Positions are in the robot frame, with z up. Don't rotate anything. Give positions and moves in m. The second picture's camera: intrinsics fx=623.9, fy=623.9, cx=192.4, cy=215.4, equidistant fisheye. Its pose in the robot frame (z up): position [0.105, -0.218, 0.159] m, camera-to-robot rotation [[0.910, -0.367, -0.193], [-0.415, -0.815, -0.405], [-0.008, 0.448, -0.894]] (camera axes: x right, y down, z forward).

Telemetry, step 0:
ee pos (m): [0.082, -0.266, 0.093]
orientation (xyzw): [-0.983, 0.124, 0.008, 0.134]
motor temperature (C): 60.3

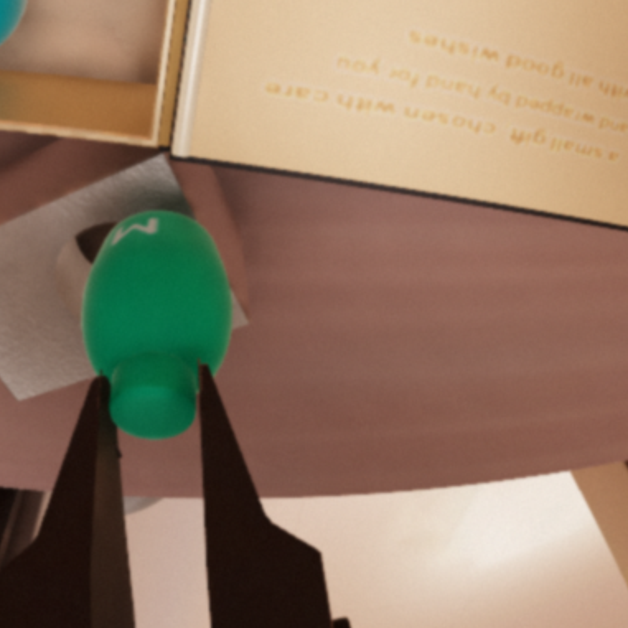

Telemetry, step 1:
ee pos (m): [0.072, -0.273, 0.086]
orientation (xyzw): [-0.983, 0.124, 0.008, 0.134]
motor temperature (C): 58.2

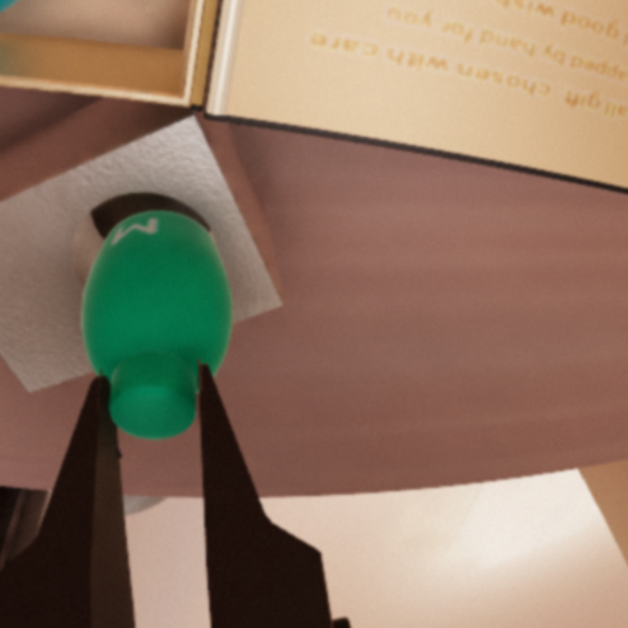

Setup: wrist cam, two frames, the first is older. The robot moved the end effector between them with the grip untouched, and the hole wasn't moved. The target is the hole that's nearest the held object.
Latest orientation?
[-0.983, 0.124, 0.008, 0.134]
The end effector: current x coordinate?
0.072 m
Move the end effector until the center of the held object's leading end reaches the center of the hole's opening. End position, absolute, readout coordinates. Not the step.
[0.068, -0.274, 0.084]
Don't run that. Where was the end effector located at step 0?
[0.082, -0.266, 0.093]
